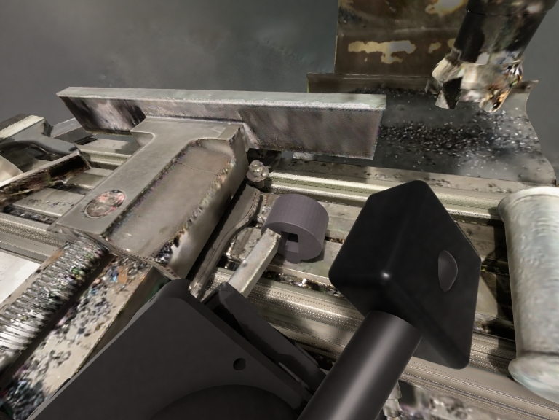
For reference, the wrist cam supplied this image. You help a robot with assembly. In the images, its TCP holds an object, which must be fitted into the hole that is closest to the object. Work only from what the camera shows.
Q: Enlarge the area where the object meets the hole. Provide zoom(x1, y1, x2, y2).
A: zoom(200, 200, 330, 330)
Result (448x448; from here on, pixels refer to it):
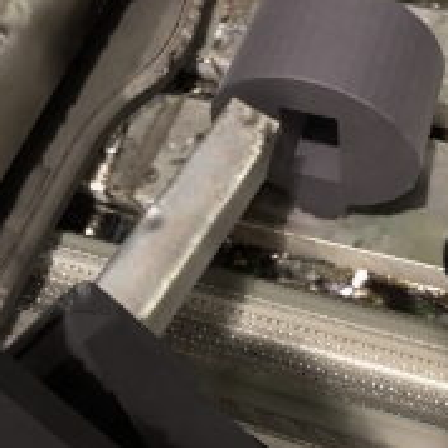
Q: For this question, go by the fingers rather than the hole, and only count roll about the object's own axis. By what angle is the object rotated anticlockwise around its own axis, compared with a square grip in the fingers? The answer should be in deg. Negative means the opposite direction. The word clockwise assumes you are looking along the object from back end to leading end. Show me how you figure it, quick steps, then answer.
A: Across its leading end, its midline runs from (227, 126) to (273, 152)
Square in the fingers, that would run from (232, 120) to (268, 157)
So it's rolled about 30° anticlockwise
Answer: 30
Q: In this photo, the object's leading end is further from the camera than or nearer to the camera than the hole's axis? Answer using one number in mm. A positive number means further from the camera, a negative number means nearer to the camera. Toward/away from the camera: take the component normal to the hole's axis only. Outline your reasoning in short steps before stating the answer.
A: Leading end at (250, 139), hole at (311, 146)
Gap along the axis ≈ 6.7 mm
Pushed straight in, it lands at (258, 119)
Its miss has a component of 5.6 px nearer to the camera
Scale that way ≈ 1.84 px/mm
Offset = 5.6 / 1.84 = 3.0 mm
Answer: -3.0
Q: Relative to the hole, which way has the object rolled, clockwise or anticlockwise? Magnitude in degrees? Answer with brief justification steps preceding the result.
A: Across its leading end, its midline runs from (227, 126) to (273, 152)
Matched to the hole, that would run from (227, 129) to (273, 148)
So it's rolled about 14° clockwise
Answer: Clockwise, 14°
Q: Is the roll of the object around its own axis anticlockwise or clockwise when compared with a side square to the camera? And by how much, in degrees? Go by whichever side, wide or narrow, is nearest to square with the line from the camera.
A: Anticlockwise, 11°
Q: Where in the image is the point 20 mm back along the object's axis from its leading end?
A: (211, 194)
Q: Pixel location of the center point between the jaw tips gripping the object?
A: (88, 356)
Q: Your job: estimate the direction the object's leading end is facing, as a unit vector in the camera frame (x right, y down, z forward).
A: [0.49, -0.64, 0.59]
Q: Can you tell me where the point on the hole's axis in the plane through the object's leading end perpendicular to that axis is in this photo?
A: (304, 165)
